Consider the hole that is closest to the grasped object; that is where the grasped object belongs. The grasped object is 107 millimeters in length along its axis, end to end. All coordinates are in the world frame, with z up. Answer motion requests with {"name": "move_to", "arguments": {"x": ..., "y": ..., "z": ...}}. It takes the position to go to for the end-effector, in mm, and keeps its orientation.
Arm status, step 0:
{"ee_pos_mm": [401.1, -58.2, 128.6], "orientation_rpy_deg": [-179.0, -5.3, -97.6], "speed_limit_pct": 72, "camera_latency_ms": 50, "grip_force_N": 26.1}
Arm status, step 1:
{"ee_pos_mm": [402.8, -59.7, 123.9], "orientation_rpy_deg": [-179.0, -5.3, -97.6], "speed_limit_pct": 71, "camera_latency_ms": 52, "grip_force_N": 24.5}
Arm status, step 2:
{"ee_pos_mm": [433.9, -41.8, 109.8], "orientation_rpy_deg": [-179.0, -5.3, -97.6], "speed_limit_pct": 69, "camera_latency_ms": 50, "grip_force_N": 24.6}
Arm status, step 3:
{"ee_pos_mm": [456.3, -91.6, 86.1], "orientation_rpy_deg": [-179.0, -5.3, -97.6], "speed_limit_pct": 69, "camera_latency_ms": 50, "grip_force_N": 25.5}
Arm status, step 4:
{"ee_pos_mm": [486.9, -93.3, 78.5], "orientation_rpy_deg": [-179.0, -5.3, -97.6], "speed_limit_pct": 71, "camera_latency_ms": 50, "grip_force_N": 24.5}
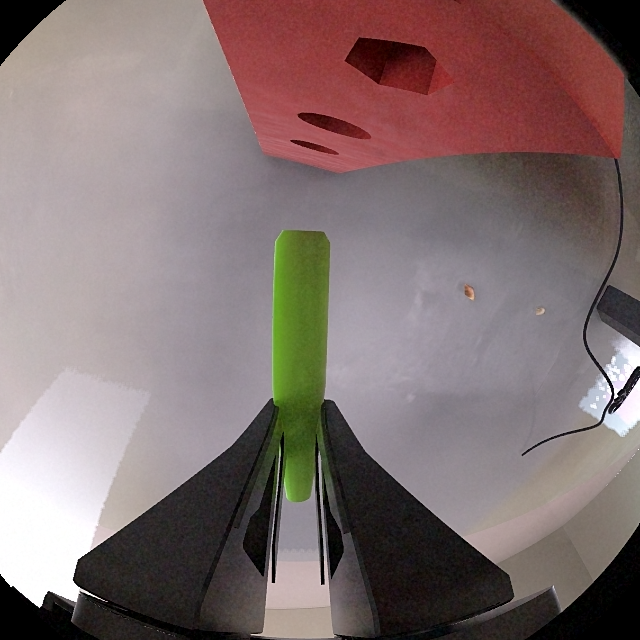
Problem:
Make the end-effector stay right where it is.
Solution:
{"name": "move_to", "arguments": {"x": 486.9, "y": -93.3, "z": 78.5}}
